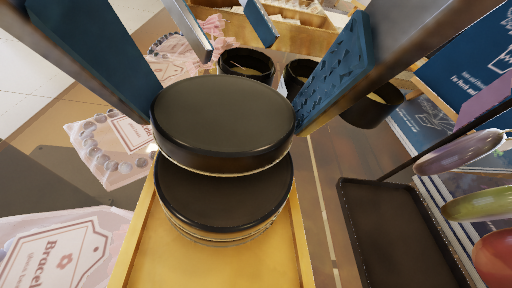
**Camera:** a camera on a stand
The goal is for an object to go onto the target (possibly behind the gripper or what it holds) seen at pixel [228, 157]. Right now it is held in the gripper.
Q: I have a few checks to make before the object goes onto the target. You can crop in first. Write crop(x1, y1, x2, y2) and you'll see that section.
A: crop(110, 18, 380, 288)
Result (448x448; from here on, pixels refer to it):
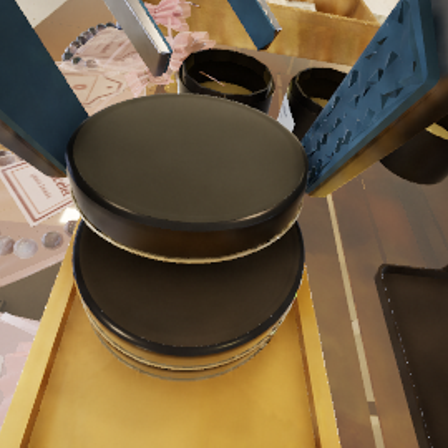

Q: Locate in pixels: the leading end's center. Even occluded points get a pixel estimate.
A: (195, 171)

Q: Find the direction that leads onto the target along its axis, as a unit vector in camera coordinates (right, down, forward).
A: [-0.16, 0.60, 0.78]

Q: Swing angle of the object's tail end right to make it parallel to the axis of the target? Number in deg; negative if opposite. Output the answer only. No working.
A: 1

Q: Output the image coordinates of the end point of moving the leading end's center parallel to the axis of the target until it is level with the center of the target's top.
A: (194, 186)

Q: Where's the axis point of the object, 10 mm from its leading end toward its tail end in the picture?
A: (196, 143)

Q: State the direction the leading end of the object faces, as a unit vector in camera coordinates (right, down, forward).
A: [-0.14, 0.71, 0.69]

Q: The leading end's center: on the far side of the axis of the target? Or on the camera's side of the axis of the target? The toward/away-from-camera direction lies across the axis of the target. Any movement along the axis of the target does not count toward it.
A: Far side

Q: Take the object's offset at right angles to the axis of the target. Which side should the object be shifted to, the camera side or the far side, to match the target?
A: The camera side, 17.3 mm.

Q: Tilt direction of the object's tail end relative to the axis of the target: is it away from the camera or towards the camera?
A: Away

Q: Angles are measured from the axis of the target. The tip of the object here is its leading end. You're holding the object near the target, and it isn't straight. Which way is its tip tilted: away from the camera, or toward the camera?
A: toward

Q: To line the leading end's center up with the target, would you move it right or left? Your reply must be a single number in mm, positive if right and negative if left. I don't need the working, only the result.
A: 1.6

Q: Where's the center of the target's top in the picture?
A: (197, 231)

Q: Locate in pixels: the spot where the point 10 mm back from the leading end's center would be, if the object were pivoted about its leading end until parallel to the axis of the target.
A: (196, 145)
